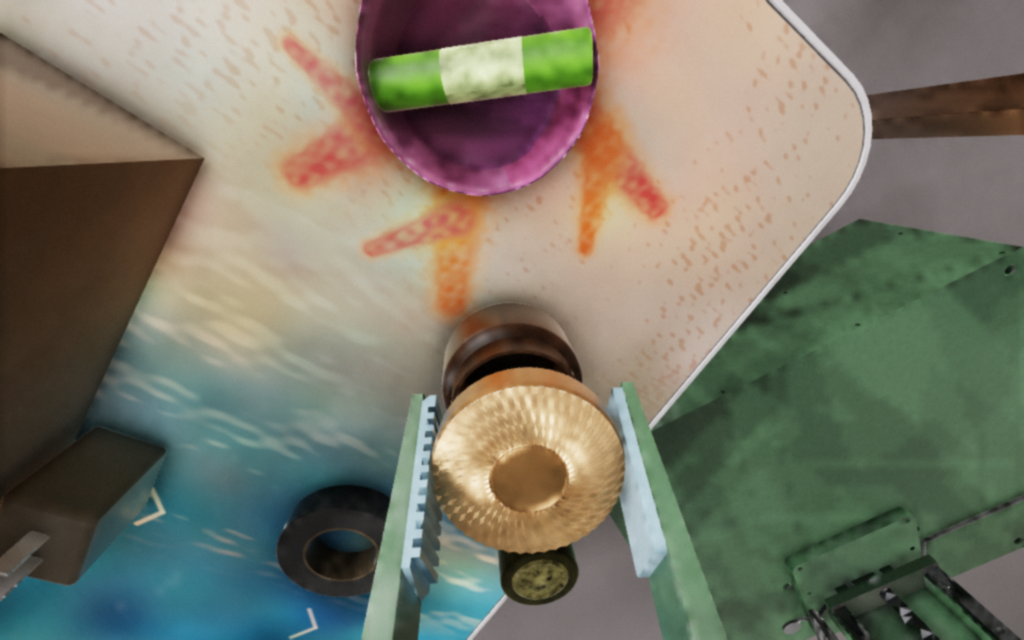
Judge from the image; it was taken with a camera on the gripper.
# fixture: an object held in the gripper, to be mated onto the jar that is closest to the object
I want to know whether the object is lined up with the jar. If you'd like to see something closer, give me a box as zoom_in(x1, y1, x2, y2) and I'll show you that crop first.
zoom_in(390, 290, 640, 540)
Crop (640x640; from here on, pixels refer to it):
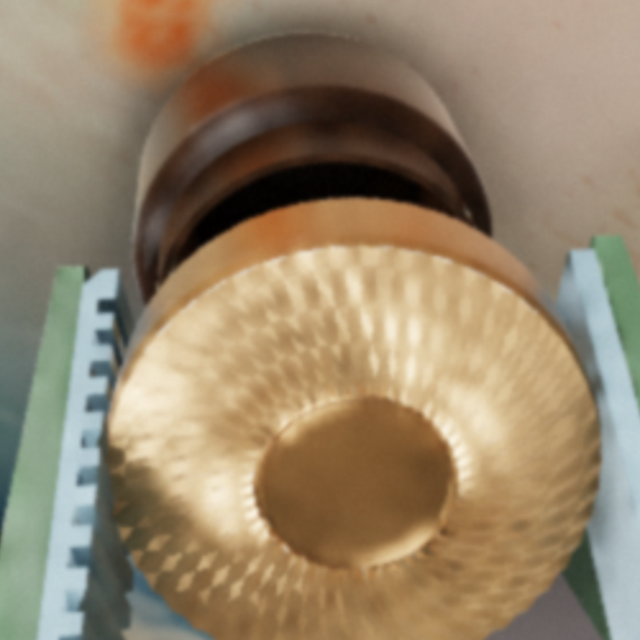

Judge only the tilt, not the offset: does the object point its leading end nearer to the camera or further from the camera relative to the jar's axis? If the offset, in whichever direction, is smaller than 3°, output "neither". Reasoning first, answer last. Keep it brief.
If it were straight, the object would be seen about 40° from end-on
It's seen about 33° from end-on
Its rear end leans 40 - 33 = 7° nearer to the camera, so its leading end points further from the camera
Answer: Further

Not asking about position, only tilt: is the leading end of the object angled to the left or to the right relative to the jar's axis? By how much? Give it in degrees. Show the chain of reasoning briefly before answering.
Leading end at [349, 410]
10 mm back along its center line: [354, 463]
If it were straight, that would be at [361, 471]
The difference has a component of 5.4 px to the left
At about 9.08 px/mm, that's 5.4 / 9.08 = 0.6 mm
Its rear end leans asin(0.6 / 10) = 3° that way, so its leading end points to the right
Answer: Right, 3°
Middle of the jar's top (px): [325, 304]
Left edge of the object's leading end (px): [123, 449]
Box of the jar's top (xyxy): [155, 152, 488, 438]
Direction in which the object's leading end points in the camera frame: [-0.02, -0.27, 0.96]
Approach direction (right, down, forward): [-0.10, -0.38, 0.92]
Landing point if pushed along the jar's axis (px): [327, 303]
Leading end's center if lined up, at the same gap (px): [346, 411]
